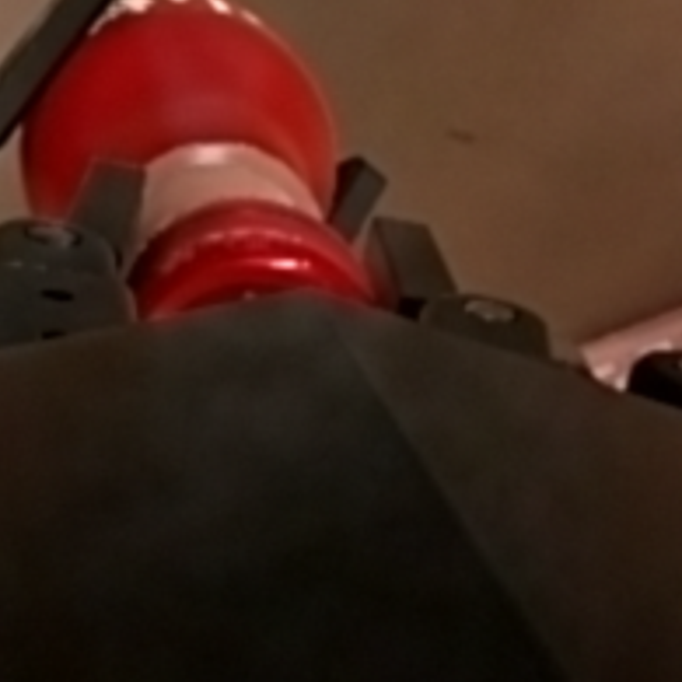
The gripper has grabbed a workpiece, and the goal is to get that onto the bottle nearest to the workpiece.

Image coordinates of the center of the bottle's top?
(230,295)

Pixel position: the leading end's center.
(246,321)

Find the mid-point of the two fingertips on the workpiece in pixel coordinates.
(244,280)

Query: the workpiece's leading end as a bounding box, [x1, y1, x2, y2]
[118, 195, 374, 443]

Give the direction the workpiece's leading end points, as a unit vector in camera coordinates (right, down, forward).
[-0.02, -0.14, 0.99]

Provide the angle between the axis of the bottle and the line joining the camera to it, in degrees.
18

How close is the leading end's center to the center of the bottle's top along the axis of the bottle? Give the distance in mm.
8.8 mm

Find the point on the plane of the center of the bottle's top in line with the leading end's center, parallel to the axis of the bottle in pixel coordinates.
(237,297)

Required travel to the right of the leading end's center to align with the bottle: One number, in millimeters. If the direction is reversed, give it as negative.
-0.7

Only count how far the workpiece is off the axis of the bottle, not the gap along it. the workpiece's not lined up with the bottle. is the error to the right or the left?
to the right

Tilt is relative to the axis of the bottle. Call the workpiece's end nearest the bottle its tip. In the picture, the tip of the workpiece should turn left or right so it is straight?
left

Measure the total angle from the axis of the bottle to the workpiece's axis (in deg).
5
